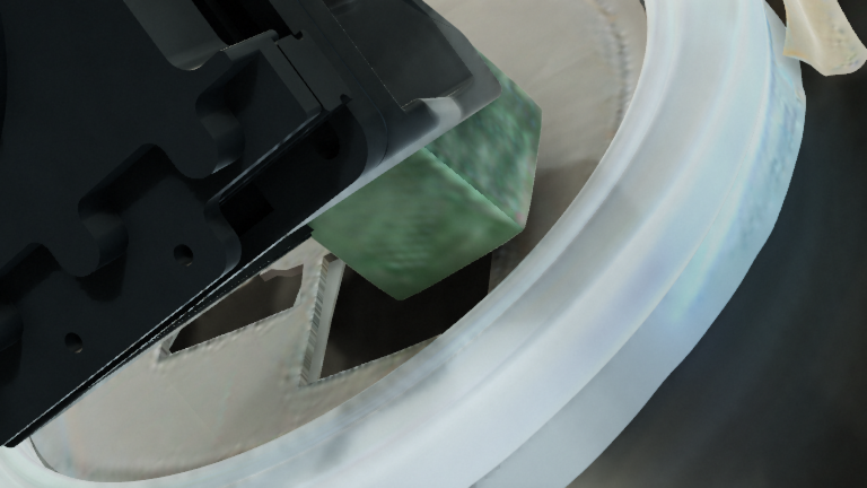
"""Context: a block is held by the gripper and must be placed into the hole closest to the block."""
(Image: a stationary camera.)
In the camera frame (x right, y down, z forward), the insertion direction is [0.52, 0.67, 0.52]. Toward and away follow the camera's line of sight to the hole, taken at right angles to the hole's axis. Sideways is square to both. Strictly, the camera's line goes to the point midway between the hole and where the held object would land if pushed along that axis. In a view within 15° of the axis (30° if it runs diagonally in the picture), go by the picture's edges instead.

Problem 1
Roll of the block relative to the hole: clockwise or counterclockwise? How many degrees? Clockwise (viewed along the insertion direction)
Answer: Clockwise, 7°
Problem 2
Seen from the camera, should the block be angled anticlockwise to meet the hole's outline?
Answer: Yes
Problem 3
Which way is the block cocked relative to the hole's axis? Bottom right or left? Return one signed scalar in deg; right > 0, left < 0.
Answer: 13
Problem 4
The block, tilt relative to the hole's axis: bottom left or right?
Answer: Right
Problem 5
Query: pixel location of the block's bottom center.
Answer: (474, 207)
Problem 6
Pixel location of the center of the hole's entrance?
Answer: (400, 283)
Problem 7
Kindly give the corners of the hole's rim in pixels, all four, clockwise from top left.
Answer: (323, 255), (498, 180), (489, 315), (297, 391)
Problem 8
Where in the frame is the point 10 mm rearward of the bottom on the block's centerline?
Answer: (431, 172)
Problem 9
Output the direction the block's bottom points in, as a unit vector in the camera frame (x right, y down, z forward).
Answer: [0.71, 0.56, 0.44]
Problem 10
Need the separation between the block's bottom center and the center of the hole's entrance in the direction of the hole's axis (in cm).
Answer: 0.41 cm
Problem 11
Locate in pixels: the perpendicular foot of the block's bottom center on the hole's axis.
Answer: (387, 267)
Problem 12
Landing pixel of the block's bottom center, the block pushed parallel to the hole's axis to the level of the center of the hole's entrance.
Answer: (486, 223)
